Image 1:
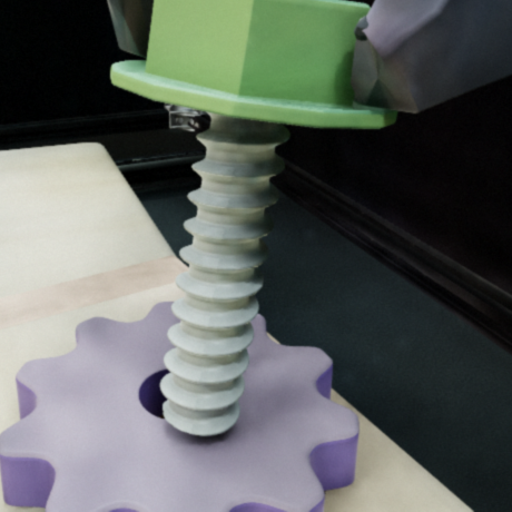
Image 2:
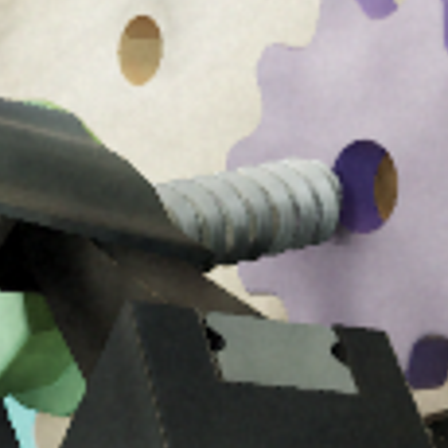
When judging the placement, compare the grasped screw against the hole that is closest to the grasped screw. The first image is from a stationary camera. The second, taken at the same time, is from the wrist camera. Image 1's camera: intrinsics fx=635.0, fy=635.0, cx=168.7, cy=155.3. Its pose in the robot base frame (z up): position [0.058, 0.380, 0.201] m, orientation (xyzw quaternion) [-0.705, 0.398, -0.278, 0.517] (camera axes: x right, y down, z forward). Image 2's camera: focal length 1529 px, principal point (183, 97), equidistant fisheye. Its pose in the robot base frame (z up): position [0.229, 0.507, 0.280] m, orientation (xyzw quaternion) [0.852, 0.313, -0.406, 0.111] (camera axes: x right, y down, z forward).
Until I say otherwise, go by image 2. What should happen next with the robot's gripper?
Swing the grasped screw's back end 9° toward the top of the picture and 3° to the far side, pivoting on its leading end. Shift the grasped screw 2.0 mm toward the top of the picture and 7.2 mm to the near side. Then push it straight in.
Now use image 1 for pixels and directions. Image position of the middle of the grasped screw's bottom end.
(199, 416)
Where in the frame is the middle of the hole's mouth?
(178, 392)
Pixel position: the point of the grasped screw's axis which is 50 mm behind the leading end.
(257, 63)
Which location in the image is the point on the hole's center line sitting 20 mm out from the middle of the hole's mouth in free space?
(176, 274)
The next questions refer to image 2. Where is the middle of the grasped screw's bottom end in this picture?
(314, 200)
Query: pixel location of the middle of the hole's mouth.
(362, 186)
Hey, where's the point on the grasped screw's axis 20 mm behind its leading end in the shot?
(205, 223)
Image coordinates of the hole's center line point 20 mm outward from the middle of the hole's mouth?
(247, 182)
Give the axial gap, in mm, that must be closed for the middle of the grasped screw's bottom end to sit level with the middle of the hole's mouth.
1.3 mm
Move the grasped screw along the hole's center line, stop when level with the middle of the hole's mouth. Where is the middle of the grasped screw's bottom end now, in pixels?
(321, 200)
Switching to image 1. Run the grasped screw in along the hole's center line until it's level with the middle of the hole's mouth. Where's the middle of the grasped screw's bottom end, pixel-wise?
(199, 423)
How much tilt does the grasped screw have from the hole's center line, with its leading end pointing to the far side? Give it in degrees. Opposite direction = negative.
-5
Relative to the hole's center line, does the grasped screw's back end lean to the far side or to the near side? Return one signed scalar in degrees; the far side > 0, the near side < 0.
+5
